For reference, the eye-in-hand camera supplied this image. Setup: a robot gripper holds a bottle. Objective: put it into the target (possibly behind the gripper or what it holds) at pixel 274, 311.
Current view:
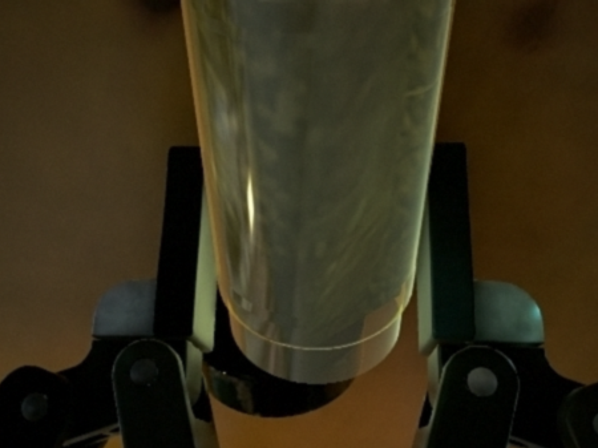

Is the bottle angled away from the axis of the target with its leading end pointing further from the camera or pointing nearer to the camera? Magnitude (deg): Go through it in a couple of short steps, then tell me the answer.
If it were straight, the bottle would be seen about 45° from end-on
It's seen about 42° from end-on
Its back end leans 45 - 42 = 3° nearer to the camera, so its leading end points further from the camera
Final answer: further, 3 deg

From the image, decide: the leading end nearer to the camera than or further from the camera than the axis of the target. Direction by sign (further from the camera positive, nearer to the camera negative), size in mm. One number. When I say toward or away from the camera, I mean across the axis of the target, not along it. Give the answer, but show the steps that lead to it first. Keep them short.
Leading end at (314, 314), target at (274, 311)
Gap along the axis ≈ 3.8 mm
Pushed straight in, it lands at (315, 325)
Its miss has a component of 16.7 px nearer to the camera
Scale that way ≈ 2.93 px/mm
Offset = 16.7 / 2.93 = 5.7 mm
Final answer: -5.7

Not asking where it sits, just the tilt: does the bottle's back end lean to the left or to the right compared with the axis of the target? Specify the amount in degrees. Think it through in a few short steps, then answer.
Leading end at (314, 314)
50 mm back along its center line: (315, 132)
If it were straight, that would be at (306, 124)
The difference has a component of 8.2 px to the right
At about 5.39 px/mm, that's 8.2 / 5.39 = 1.5 mm
Its back end leans asin(1.5 / 50) = 2° that way, so its leading end points to the left
Final answer: right, 2 deg

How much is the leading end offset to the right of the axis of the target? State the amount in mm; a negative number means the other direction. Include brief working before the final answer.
Leading end at (314, 314), target at (274, 311)
Gap along the axis ≈ 3.8 mm
Pushed straight in, it lands at (315, 325)
Its miss has a component of 39.1 px to the right
Scale that way ≈ 4.12 px/mm
Offset = 39.1 / 4.12 = 9.5 mm
Final answer: 9.5
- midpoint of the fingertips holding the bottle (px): (315, 158)
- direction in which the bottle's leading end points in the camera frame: [0.05, 0.73, 0.68]
